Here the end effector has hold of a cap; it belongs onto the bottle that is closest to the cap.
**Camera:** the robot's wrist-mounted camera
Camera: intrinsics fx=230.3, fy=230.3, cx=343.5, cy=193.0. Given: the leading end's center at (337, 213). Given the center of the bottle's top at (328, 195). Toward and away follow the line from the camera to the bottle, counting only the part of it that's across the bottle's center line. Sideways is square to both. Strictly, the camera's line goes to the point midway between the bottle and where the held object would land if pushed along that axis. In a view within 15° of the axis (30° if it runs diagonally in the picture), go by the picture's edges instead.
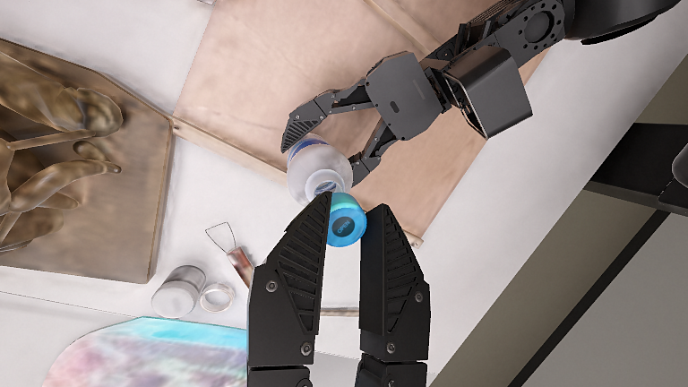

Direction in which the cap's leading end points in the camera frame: [-0.25, -0.38, 0.89]
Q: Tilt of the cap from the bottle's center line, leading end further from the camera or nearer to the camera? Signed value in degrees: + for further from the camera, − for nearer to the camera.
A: -4
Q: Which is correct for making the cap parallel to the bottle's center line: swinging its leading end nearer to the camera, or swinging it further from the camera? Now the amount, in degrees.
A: Further, 4°
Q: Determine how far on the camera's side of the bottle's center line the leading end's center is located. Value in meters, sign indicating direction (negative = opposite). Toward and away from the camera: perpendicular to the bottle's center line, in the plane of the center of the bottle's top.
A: -0.0026
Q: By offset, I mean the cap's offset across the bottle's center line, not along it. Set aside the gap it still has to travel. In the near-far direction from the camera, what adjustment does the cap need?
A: Move it nearer the camera.
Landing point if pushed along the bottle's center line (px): (329, 198)
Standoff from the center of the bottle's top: 0.0302 m
